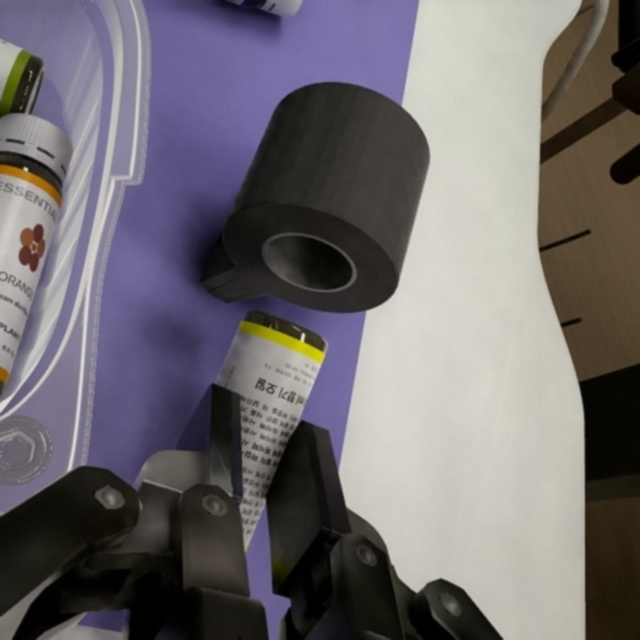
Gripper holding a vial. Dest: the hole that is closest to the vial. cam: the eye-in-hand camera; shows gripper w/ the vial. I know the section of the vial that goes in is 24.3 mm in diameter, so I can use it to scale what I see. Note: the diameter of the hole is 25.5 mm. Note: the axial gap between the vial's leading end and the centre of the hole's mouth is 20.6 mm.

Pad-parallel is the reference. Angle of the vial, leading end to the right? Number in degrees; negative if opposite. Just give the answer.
0
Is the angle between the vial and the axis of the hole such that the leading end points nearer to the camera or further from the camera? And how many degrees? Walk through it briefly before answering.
If it were straight, the vial would be seen about 63° from end-on
It's seen about 83° from end-on
Its tail end leans 83 - 63 = 20° further from the camera, so its leading end points nearer to the camera
=> nearer, 20 deg
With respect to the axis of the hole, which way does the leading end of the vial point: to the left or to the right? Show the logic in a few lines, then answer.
Leading end at (288, 326)
30 mm back along its center line: (245, 432)
If it were straight, that would be at (252, 429)
The difference has a component of 6.2 px to the left
At about 3.96 px/mm, that's 6.2 / 3.96 = 1.6 mm
Its tail end leans asin(1.6 / 30) = 3° that way, so its leading end points to the right
=> right
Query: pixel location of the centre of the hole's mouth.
(308, 264)
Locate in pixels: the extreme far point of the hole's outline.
(301, 285)
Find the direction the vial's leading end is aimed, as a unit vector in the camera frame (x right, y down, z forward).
[0.37, -0.92, 0.14]
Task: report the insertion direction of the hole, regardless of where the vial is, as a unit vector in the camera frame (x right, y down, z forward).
[0.27, -0.84, 0.47]
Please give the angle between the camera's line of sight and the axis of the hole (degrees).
58 deg
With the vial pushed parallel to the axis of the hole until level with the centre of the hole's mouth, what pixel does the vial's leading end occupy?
(309, 263)
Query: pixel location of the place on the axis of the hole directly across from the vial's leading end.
(287, 326)
